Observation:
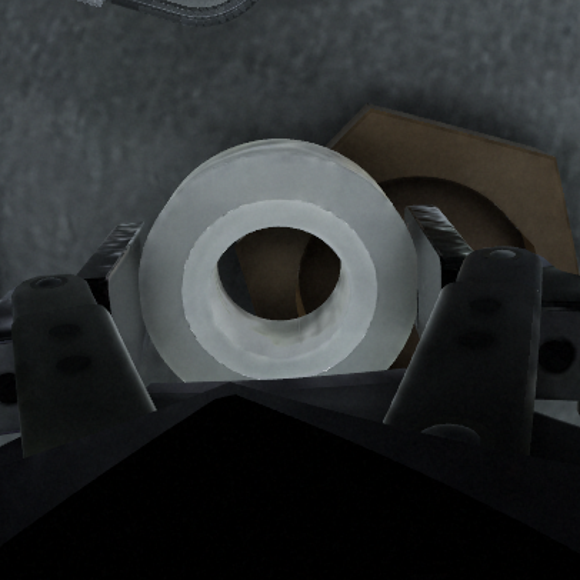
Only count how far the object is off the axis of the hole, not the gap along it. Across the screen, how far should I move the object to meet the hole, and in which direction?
29.2 mm to the right
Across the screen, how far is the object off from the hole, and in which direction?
29.2 mm to the left
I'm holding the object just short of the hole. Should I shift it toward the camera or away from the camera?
I should shift it away from the camera.
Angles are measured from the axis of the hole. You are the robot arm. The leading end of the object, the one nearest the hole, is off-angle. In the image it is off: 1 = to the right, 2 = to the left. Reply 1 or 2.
2
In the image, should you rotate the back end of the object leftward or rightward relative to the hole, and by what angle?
Leftward, 5°
